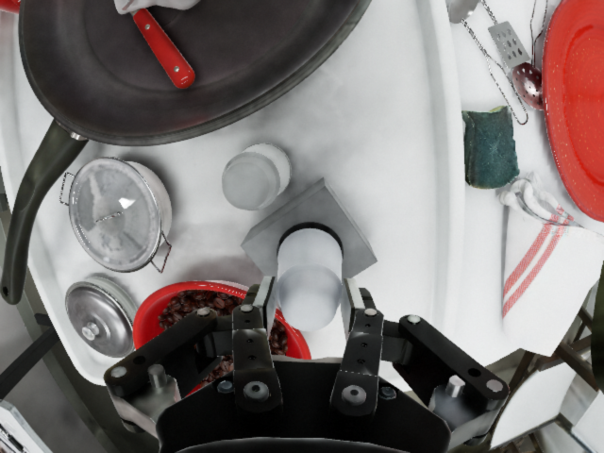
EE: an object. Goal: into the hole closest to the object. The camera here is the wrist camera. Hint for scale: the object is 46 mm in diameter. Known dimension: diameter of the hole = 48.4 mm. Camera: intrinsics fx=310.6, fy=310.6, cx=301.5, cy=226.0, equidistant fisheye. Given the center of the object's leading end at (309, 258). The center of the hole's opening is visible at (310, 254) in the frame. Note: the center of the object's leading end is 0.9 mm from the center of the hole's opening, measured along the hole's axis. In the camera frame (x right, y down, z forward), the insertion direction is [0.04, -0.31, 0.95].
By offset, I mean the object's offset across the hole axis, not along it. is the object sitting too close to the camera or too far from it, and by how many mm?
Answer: too far from the camera, 2.9 mm
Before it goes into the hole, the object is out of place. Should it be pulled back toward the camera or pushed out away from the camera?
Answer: Pulled back
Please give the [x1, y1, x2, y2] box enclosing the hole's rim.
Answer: [276, 222, 343, 283]
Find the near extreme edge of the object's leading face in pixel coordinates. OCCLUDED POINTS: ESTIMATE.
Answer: (310, 227)
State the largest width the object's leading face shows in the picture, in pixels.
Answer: 64
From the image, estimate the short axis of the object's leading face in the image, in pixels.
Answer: 58
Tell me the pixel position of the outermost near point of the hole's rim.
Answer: (311, 221)
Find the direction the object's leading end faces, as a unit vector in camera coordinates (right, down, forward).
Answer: [0.03, -0.31, 0.95]
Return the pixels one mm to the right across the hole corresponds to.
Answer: 1.4
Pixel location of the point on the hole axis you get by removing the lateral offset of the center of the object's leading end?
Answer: (310, 254)
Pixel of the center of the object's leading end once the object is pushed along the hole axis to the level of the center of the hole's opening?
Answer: (309, 257)
